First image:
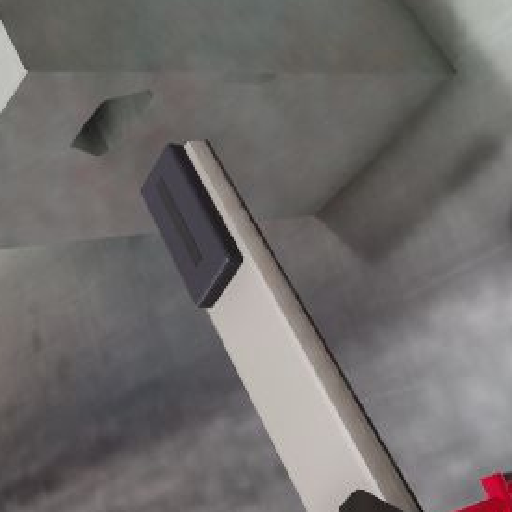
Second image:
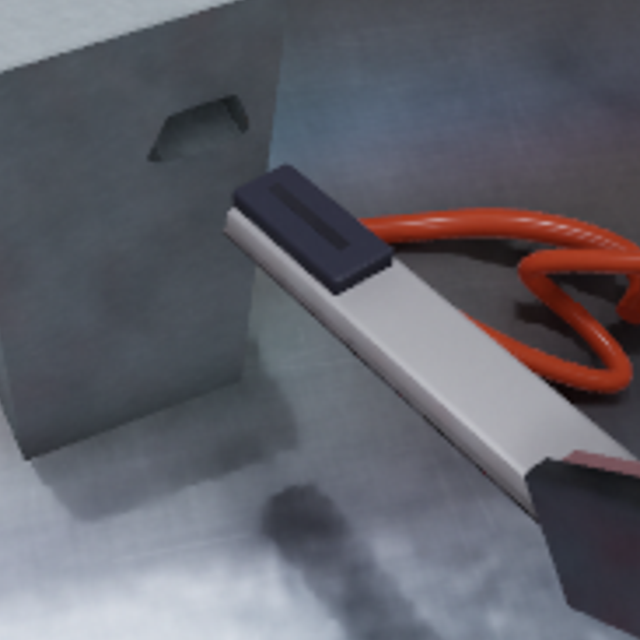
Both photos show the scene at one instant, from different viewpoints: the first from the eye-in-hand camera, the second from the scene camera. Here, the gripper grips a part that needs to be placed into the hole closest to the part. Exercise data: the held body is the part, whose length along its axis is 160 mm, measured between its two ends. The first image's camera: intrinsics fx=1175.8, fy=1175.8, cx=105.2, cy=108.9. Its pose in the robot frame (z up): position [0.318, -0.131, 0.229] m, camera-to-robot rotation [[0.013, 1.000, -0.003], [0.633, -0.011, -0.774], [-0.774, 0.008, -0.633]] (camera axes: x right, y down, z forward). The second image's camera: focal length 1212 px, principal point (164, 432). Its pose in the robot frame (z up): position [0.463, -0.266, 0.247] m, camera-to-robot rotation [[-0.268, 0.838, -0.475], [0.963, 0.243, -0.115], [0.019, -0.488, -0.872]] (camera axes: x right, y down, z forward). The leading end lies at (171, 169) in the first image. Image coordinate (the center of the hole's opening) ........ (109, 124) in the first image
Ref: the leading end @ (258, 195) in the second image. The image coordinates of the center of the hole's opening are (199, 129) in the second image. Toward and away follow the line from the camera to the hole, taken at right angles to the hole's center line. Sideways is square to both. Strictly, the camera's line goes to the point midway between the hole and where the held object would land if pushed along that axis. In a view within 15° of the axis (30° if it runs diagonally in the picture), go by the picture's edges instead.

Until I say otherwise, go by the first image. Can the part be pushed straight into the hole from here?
No. Swing the part's back end 15° further from the camera, pivoting on its leading end. Shift the part 6 mm to the left. Then guide it straight in.
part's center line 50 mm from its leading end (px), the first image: (291, 399)
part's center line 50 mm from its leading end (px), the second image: (460, 371)
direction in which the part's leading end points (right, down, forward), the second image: [-0.54, -0.62, 0.57]
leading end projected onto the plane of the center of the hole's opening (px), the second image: (223, 137)
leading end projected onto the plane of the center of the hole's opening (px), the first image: (137, 107)
